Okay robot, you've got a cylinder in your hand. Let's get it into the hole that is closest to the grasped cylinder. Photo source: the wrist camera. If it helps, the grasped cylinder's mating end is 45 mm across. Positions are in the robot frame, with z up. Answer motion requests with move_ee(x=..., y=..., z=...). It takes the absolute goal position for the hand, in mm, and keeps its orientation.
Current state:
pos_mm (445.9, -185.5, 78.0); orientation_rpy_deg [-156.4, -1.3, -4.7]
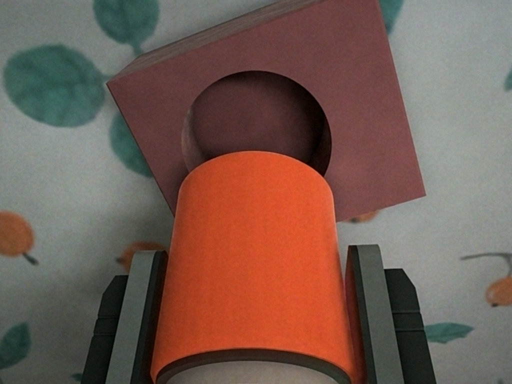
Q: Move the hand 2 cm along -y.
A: move_ee(x=445.9, y=-205.5, z=78.0)
